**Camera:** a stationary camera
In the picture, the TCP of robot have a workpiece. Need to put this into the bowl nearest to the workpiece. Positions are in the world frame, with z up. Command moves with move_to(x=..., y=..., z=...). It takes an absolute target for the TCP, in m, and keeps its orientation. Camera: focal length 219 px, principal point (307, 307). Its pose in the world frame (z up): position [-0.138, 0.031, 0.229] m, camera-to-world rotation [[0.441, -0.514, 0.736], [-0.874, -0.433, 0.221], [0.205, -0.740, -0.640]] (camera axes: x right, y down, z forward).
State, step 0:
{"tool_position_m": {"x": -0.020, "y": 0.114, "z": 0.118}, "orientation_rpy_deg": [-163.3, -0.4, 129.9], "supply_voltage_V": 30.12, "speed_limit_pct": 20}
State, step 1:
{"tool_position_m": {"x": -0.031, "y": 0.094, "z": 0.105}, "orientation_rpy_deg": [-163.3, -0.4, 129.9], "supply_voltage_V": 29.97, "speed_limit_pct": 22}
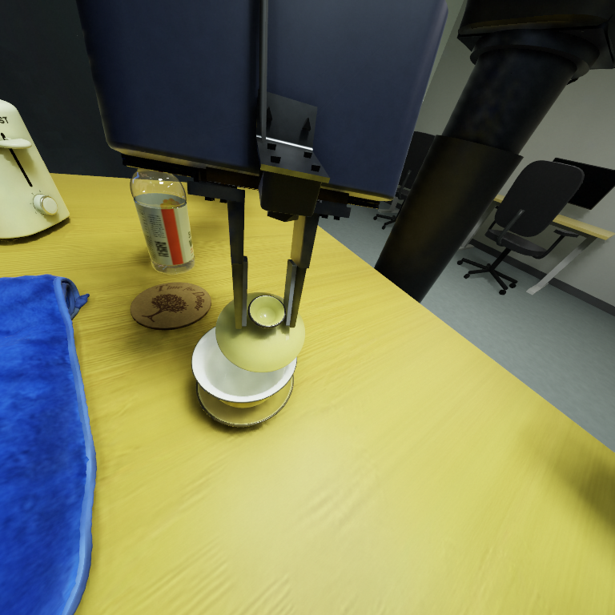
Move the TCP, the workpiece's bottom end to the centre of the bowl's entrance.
move_to(x=-0.043, y=0.100, z=0.080)
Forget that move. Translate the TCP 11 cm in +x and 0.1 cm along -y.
move_to(x=0.079, y=0.093, z=0.105)
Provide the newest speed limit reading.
22%
